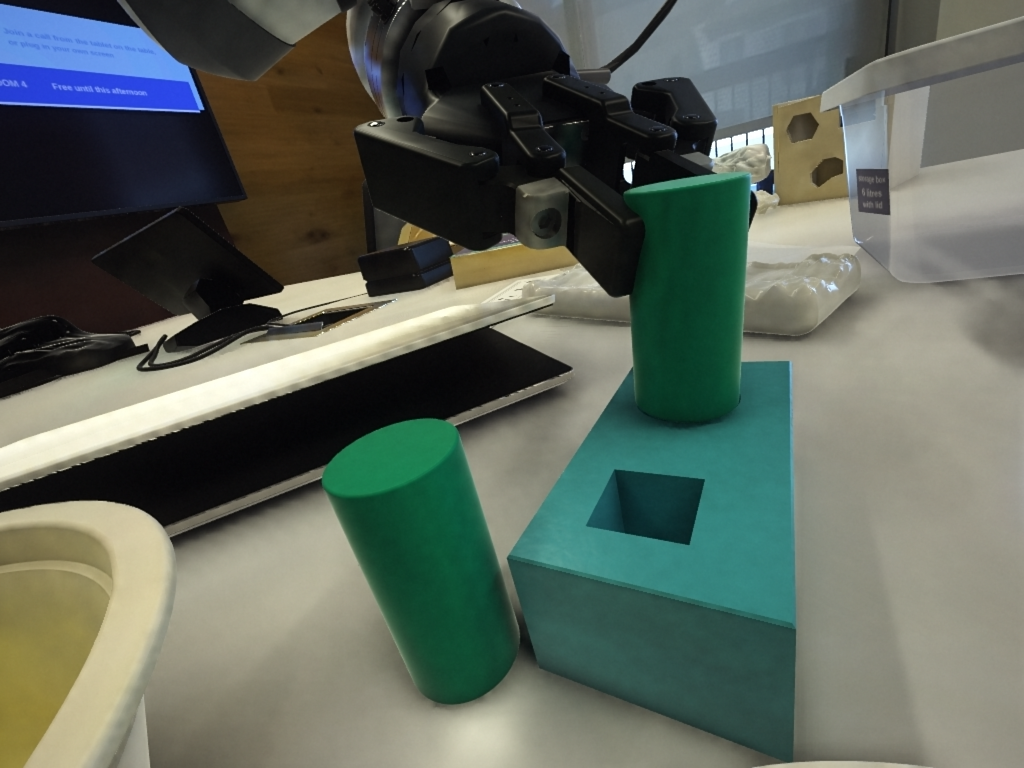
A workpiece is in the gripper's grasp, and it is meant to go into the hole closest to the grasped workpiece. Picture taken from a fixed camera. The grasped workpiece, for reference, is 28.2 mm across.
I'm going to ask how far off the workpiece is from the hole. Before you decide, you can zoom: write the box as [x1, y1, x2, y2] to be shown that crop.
[500, 100, 910, 510]
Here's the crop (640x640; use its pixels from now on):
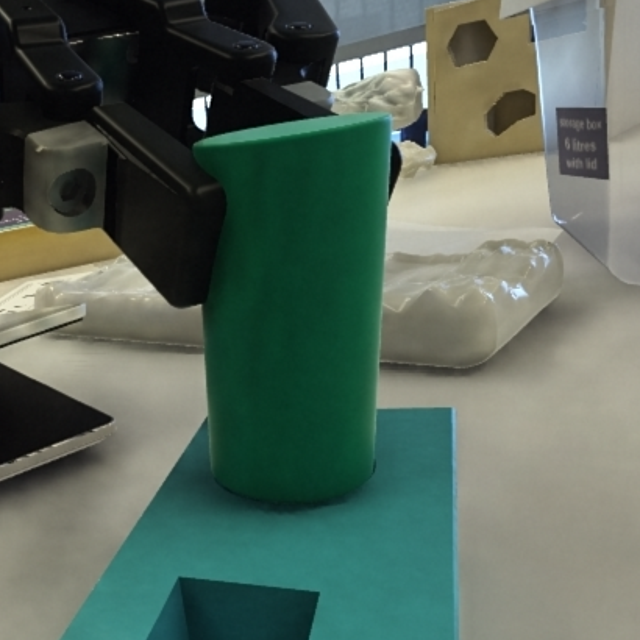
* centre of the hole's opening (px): (290, 465)
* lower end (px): (288, 465)
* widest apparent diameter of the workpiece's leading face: 162 px
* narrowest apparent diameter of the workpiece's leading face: 72 px
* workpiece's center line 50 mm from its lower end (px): (287, 185)
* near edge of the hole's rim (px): (294, 503)
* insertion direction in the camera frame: [0.22, 0.90, 0.37]
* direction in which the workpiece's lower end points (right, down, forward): [0.16, 0.89, 0.42]
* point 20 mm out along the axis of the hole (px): (282, 367)
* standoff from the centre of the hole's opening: 2 mm
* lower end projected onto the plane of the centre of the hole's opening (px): (289, 473)

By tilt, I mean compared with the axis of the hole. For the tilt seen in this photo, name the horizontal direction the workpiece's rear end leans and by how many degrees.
Right, 4°

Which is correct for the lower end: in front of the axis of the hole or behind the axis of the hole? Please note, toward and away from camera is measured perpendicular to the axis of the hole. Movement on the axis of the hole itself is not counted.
in front

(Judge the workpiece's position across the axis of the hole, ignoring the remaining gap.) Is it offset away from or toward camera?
Toward

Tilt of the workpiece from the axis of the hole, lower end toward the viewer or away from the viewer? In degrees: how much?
away, 2 deg

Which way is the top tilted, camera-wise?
Toward the camera.
